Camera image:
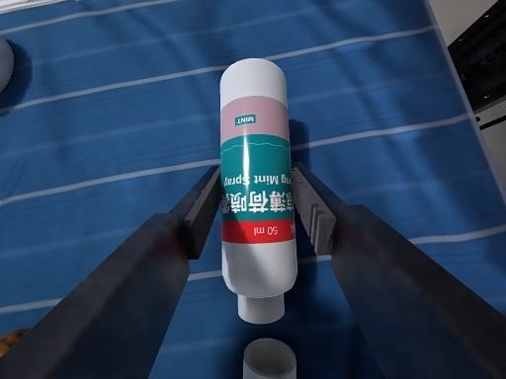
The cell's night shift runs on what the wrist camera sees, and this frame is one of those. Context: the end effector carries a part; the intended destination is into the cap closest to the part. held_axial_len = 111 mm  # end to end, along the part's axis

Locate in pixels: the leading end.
[261, 310]
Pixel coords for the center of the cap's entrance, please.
[269, 355]
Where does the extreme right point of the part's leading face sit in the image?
[284, 310]
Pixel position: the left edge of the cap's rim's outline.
[246, 353]
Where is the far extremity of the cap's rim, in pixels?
[269, 339]
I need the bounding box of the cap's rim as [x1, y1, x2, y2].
[246, 339, 292, 374]
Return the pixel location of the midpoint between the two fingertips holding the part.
[256, 175]
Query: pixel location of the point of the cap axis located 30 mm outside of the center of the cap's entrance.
[270, 288]
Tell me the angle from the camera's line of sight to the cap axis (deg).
56°
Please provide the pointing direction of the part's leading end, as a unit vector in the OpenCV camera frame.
[0.03, 0.99, -0.13]
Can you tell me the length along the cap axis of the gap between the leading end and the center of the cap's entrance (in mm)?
23.9 mm
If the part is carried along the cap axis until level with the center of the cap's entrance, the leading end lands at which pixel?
[259, 370]
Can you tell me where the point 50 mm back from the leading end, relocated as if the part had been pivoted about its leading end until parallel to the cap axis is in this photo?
[263, 198]
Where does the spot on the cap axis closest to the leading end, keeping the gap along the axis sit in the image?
[270, 301]
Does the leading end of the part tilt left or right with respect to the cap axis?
Right
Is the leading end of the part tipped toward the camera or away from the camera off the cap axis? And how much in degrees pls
Away, 1°
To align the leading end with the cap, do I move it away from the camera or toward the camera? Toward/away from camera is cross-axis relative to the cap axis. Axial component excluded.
Away
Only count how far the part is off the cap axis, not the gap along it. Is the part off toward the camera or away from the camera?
toward the camera
